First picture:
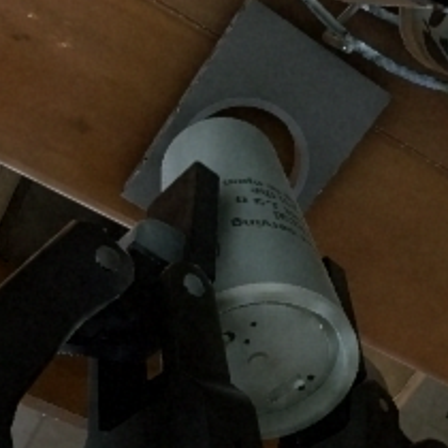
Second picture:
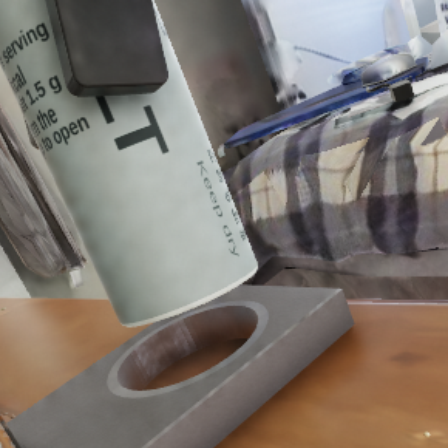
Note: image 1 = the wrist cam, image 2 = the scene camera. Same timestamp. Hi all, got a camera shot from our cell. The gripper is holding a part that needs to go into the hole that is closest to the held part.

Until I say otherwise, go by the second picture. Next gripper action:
Tilt the part's back end 2 deg left and 9 deg to the near side, pivoting on its leading end. Move the part 0.7 cm left and 0.7 cm to the far side. Then push it straight in.
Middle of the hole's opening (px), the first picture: [241, 164]
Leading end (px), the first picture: [220, 170]
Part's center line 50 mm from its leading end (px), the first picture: [237, 249]
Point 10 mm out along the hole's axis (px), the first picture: [244, 172]
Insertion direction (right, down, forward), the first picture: [-0.04, -0.30, 0.95]
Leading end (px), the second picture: [190, 296]
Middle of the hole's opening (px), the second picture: [187, 344]
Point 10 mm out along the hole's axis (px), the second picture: [172, 315]
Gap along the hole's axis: 1.5 cm
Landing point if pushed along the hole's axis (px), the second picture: [211, 342]
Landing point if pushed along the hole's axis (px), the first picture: [217, 158]
